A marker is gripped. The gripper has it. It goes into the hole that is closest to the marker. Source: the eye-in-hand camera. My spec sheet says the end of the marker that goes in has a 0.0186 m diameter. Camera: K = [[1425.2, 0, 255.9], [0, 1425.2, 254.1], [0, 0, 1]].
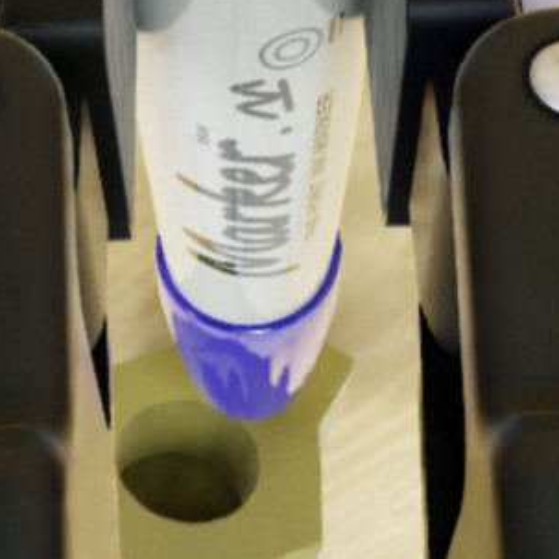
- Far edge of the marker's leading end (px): (260, 319)
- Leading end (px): (249, 370)
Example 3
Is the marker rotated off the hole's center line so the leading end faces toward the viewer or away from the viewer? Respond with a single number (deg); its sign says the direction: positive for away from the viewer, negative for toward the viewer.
21
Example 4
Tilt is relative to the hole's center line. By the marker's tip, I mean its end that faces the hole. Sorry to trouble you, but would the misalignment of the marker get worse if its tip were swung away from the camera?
Yes
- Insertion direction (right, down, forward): [-0.17, 0.66, 0.73]
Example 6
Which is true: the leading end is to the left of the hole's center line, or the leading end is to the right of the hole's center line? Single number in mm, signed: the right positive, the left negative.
5.0
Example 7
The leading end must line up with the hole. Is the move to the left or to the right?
Left
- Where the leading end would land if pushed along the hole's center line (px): (236, 416)
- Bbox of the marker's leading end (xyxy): [195, 318, 303, 423]
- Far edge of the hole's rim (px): (204, 402)
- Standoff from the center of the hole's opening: 11.3 mm
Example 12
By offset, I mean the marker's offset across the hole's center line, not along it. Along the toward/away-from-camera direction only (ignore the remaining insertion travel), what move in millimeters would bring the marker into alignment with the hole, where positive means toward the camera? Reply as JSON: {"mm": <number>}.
{"mm": 9.5}
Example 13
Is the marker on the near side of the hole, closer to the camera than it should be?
No
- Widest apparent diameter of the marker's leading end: 110 px
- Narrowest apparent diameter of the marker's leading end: 103 px
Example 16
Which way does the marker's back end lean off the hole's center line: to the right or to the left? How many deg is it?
6 degrees left
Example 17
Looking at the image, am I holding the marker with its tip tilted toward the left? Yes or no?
No
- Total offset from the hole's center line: 10.8 mm
